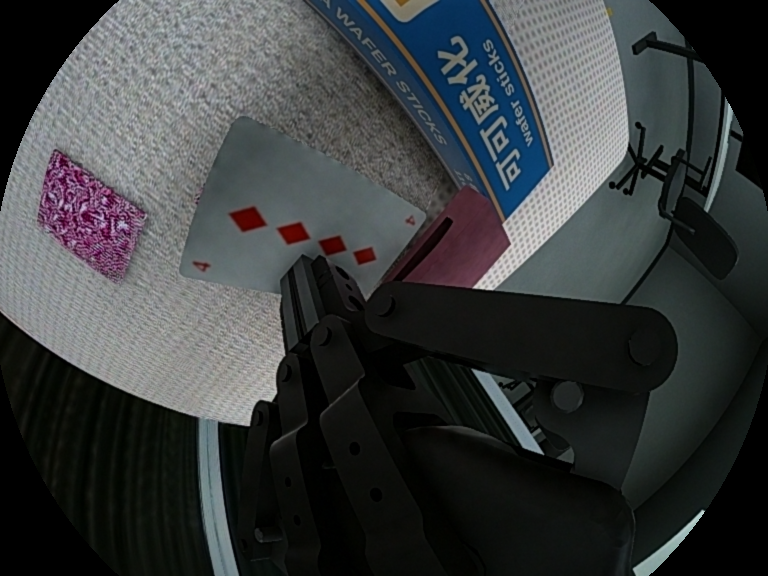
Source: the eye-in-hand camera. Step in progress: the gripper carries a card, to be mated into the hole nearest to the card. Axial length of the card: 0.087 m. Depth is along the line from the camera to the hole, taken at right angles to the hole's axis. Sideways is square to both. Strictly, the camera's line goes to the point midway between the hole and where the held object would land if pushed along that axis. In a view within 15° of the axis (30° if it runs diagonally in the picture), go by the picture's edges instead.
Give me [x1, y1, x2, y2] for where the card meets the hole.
[100, 60, 520, 480]
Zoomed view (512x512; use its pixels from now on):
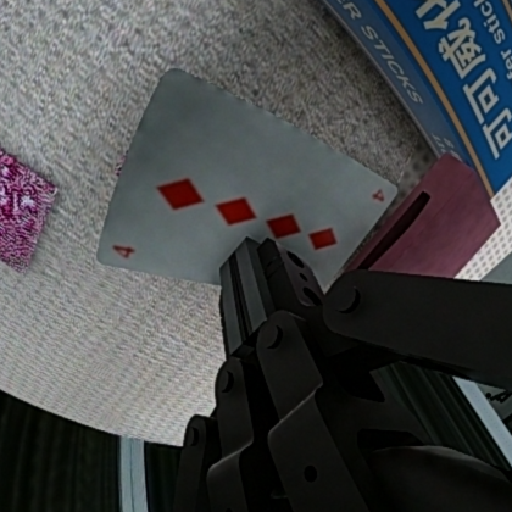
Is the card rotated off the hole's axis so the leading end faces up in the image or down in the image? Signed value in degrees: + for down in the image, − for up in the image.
-4
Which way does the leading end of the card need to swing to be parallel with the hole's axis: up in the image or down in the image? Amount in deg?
Down, 4°
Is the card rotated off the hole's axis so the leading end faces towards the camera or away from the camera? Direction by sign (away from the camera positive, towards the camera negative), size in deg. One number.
-6
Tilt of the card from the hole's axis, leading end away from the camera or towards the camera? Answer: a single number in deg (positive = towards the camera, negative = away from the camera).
6
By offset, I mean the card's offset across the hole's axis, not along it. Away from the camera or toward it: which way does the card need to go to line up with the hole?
toward
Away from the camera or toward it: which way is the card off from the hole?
away
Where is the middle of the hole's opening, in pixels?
(375, 255)
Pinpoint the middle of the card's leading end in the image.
(355, 248)
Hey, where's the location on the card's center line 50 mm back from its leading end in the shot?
(242, 211)
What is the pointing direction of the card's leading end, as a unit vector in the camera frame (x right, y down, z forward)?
[0.66, 0.15, 0.73]
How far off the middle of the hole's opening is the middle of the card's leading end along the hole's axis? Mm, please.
3.4 mm
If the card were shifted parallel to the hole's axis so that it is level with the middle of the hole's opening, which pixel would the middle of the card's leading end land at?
(360, 250)
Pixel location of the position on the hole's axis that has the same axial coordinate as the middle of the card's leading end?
(371, 253)
